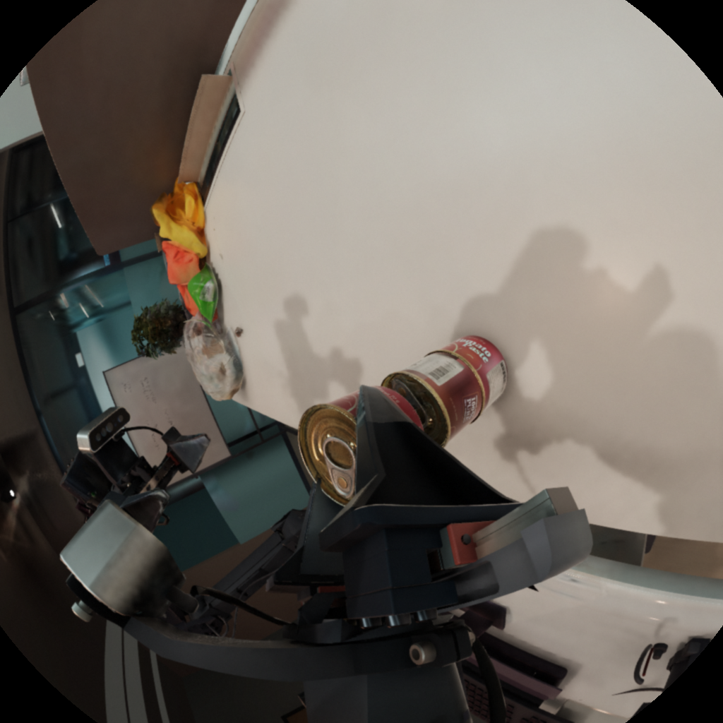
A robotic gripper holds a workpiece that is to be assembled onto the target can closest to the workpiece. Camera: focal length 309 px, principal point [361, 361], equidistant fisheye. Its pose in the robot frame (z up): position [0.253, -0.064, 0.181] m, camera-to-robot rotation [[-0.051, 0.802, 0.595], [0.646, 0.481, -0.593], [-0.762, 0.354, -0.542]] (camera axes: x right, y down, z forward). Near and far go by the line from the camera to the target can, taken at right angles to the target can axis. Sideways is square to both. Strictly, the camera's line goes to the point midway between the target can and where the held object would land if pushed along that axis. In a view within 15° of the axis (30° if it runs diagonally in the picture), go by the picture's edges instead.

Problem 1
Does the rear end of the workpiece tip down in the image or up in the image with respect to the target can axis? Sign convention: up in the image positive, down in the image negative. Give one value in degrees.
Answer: 1

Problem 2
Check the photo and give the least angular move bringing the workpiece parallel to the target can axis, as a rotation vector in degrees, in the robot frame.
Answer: [7, 14, 0]

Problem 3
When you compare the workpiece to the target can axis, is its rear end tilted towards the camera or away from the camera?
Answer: Towards

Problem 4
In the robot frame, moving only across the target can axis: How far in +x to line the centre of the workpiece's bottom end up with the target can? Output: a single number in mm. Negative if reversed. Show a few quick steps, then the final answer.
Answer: Move down in the image ≈ 0.5 mm, along [0.48, 0.88, 0.00]
Move away from the camera ≈ 0.1 mm, along [0.88, -0.48, 0.00]
x: 0.5 × 0.48 + 0.1 × 0.88 = 0.3 mm
Answer: 0.3

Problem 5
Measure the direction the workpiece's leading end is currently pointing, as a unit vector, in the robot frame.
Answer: [0.24, -0.12, -0.96]

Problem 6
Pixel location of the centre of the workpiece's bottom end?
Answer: [385, 431]

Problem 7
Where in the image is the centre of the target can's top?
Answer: [410, 415]

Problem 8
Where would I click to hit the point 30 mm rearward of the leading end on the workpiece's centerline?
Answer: [348, 453]

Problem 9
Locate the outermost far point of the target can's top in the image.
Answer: [390, 429]

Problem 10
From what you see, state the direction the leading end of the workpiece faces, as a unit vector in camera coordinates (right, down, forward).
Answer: [0.65, -0.20, 0.73]

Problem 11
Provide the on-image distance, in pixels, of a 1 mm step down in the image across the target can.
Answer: 1.7

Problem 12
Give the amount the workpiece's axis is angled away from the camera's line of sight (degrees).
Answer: 44°

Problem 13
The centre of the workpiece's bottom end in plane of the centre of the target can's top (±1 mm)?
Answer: No

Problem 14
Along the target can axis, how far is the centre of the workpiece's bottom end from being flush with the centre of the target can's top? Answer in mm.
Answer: 19.6 mm

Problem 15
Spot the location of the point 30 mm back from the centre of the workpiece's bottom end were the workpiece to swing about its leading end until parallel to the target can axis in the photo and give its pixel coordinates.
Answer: [342, 458]
